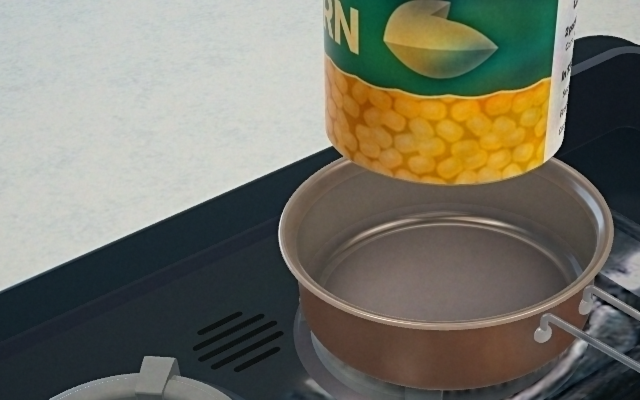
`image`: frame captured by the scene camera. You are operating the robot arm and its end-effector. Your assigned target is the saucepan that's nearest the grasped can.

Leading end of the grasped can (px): (443, 127)
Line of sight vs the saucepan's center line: 55°
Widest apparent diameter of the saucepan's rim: 311 px
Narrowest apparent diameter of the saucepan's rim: 179 px

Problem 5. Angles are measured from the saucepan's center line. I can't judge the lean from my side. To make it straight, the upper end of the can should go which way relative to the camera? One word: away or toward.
toward

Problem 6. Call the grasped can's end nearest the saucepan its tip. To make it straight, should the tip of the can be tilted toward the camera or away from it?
The tip should be tilted 3° away from the camera.
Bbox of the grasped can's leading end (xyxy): [325, 76, 563, 187]
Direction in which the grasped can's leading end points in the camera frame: [0.01, 0.86, 0.51]
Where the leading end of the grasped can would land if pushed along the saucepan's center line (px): (445, 220)
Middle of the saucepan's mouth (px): (444, 220)

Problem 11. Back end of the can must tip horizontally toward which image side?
Left

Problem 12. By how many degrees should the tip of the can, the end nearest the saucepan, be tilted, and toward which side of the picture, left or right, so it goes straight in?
3° to the right
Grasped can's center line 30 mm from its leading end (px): (447, 26)
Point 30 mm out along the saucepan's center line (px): (442, 133)
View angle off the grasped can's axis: 63°
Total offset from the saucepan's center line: 0 mm
